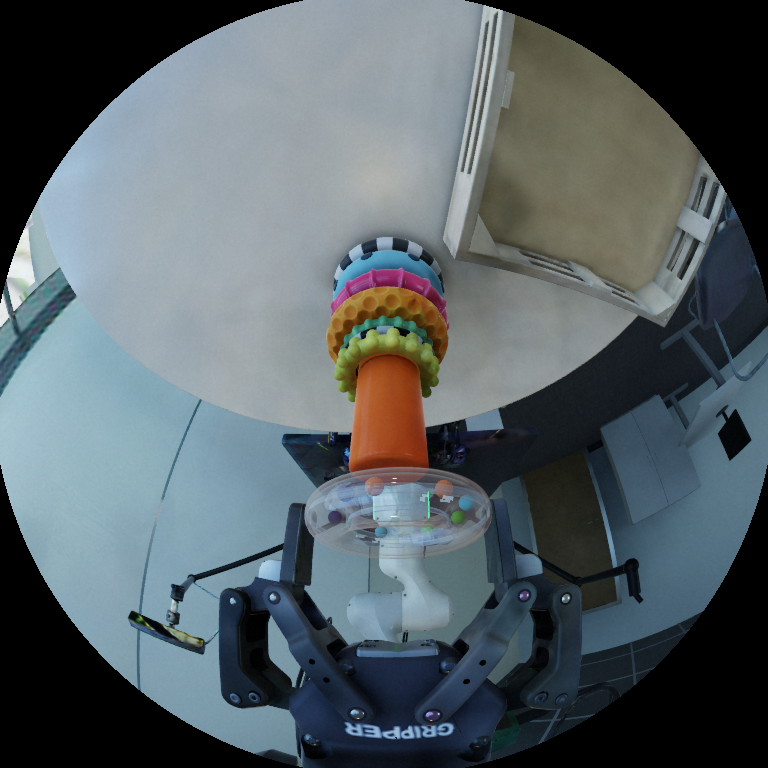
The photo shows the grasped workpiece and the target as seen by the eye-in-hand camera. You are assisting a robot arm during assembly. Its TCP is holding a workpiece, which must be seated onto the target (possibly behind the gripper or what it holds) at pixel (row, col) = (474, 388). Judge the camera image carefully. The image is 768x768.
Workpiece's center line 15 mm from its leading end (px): [398, 532]
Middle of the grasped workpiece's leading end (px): [398, 502]
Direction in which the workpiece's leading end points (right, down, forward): [0.01, -0.67, 0.74]
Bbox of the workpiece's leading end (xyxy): [319, 463, 476, 525]
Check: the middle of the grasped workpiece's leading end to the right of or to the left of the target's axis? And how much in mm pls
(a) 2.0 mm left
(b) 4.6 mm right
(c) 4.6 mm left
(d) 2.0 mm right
b
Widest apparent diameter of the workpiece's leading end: 157 px
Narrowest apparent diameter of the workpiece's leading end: 62 px
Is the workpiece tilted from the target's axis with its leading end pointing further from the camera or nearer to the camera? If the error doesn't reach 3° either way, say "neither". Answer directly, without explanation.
Further
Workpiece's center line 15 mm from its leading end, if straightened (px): [398, 532]
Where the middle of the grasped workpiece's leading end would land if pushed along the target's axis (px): [397, 474]
